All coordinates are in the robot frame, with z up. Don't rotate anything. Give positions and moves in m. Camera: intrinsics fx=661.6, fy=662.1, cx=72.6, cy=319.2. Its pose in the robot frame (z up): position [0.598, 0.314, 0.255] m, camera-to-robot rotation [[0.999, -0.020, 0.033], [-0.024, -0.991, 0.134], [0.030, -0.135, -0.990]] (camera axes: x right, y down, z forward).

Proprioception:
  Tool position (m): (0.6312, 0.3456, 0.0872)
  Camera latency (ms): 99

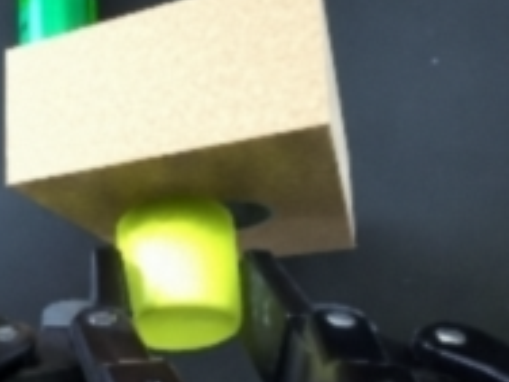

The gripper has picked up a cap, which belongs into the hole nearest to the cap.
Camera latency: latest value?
99 ms
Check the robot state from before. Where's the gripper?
(0.6312, 0.3456, 0.0872)
